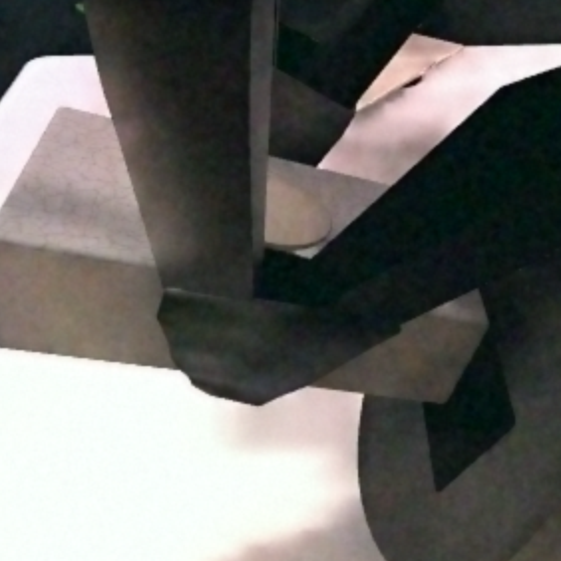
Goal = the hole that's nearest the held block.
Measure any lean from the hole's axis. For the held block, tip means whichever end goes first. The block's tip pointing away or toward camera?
toward
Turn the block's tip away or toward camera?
away
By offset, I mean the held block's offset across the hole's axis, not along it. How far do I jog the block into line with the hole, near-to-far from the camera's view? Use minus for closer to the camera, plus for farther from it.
-6 mm
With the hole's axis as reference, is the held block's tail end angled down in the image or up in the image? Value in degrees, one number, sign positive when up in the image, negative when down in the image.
-10
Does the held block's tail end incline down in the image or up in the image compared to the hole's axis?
Down
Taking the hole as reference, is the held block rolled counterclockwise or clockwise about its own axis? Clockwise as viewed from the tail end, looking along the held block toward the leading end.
Counterclockwise
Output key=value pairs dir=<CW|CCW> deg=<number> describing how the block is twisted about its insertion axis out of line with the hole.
dir=CCW deg=2
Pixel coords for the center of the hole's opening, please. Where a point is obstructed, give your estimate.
[455, 371]
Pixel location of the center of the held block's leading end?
[450, 296]
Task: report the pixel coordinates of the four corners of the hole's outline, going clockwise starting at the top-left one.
[473, 261], [516, 424], [436, 495], [411, 332]
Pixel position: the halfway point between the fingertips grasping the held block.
[222, 285]
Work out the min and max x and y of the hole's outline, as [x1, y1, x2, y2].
[411, 261, 516, 495]
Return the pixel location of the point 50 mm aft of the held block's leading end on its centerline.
[164, 243]
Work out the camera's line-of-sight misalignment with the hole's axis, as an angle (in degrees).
58°
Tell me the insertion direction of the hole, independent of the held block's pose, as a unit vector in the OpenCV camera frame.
[0.82, 0.32, 0.48]
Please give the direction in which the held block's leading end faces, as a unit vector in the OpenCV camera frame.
[0.92, 0.16, 0.35]
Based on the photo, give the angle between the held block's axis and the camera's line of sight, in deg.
69°
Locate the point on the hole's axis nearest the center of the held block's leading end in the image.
[442, 366]
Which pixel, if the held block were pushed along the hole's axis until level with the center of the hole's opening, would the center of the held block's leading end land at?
[463, 301]
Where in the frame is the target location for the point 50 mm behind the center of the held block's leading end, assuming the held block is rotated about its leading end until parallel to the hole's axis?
[181, 187]
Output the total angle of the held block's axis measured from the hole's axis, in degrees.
13°
